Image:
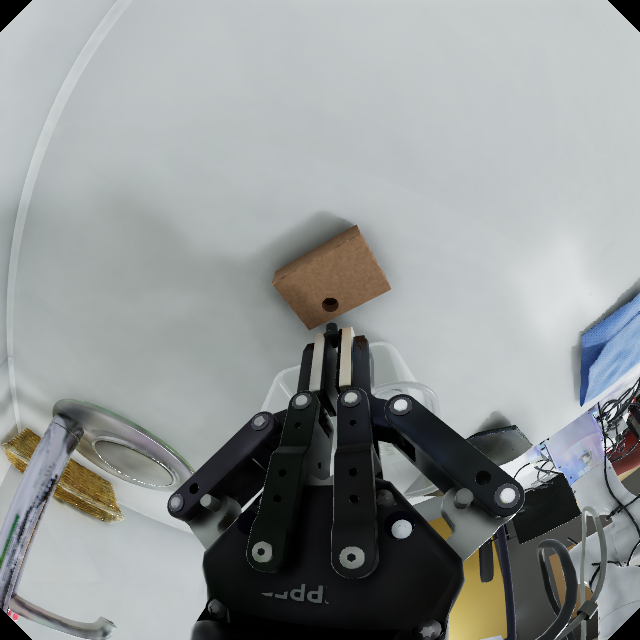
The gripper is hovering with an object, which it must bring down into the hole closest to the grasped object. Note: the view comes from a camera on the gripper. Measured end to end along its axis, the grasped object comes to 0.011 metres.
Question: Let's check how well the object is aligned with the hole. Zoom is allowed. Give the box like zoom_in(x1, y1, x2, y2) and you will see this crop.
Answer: zoom_in(280, 260, 380, 360)
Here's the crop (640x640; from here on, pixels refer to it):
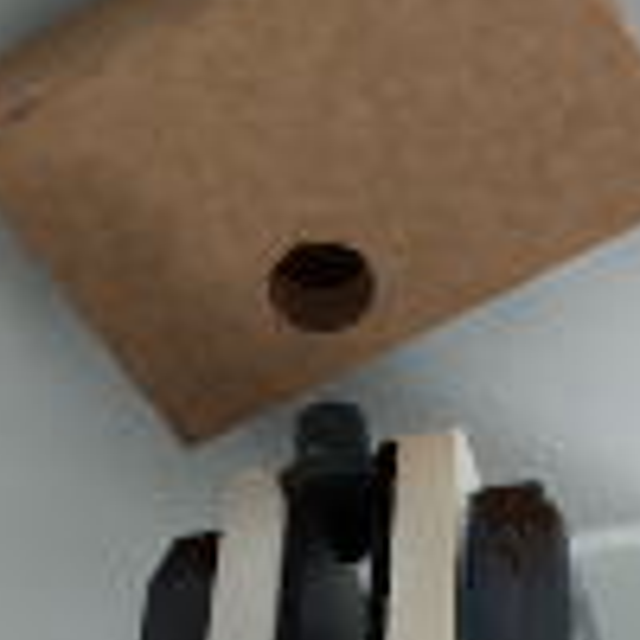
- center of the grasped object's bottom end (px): (328, 421)
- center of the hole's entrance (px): (321, 288)
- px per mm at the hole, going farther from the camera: 10.3
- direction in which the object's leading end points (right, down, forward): [-0.05, -0.68, 0.74]
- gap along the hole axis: 11.8 mm
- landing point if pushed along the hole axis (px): (323, 337)
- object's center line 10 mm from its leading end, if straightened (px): (333, 500)

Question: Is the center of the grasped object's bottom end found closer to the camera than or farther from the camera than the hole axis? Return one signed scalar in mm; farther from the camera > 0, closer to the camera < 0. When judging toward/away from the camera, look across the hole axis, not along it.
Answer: 4.9

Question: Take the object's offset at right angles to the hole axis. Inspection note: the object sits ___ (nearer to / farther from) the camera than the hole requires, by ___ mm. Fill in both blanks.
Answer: Farther from, 4.9 mm

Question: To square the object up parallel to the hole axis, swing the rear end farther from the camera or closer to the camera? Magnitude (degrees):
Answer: closer, 8°

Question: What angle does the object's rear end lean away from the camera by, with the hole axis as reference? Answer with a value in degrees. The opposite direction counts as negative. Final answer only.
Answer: 8
